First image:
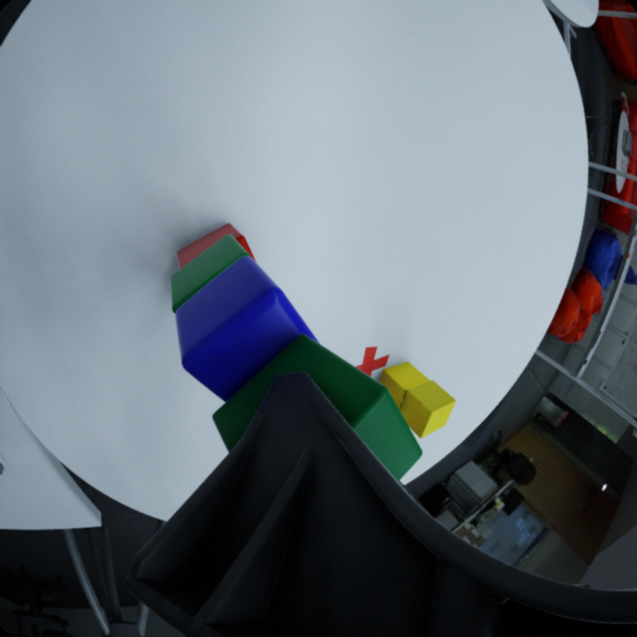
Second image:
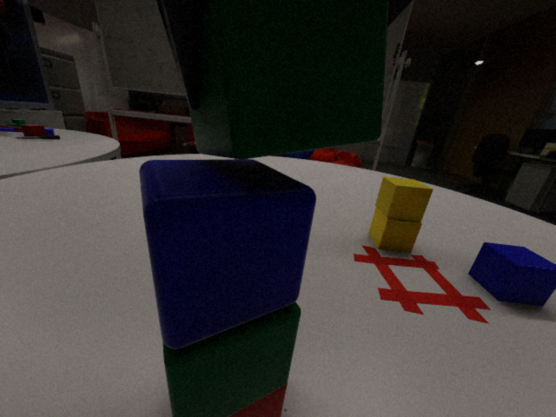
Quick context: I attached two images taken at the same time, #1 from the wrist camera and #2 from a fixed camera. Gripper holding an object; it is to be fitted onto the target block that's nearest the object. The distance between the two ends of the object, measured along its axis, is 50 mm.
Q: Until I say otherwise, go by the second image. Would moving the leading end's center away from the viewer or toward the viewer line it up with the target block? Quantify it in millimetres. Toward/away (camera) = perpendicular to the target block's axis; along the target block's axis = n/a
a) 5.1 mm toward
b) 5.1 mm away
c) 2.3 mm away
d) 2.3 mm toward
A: a

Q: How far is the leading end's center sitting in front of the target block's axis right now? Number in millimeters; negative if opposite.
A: -5.1

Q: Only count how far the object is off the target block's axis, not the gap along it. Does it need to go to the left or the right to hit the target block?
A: left

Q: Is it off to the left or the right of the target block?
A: right

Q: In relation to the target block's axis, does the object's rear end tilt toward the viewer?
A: no

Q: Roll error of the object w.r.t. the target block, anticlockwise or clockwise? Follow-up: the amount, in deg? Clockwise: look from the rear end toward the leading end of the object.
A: clockwise, 1.2°

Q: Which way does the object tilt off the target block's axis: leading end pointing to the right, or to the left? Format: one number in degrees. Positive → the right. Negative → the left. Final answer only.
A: +9.9
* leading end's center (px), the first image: [288, 406]
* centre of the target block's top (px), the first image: [263, 366]
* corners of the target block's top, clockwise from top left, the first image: [183, 367], [278, 292], [329, 362], [252, 422]
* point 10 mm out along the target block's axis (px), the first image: [271, 380]
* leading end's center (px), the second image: [278, 148]
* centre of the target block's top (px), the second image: [222, 171]
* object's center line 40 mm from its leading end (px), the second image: [268, 15]
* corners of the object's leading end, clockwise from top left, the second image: [197, 154], [297, 143], [383, 141], [237, 161]
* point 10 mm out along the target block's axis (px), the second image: [222, 141]
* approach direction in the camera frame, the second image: [-0.10, 0.92, 0.38]
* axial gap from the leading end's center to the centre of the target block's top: 8.6 mm
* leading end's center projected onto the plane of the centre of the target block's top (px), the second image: [276, 171]
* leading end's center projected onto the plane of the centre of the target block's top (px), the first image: [281, 394]

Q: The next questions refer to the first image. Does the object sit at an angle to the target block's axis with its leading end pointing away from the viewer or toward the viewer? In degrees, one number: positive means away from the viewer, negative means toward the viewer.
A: +8.5

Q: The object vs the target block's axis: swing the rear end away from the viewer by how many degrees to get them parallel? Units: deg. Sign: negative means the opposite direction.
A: +8.5

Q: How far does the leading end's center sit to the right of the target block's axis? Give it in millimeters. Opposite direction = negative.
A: +0.7

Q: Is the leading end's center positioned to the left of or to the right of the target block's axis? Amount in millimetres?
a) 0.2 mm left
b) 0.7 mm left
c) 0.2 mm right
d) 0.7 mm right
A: d
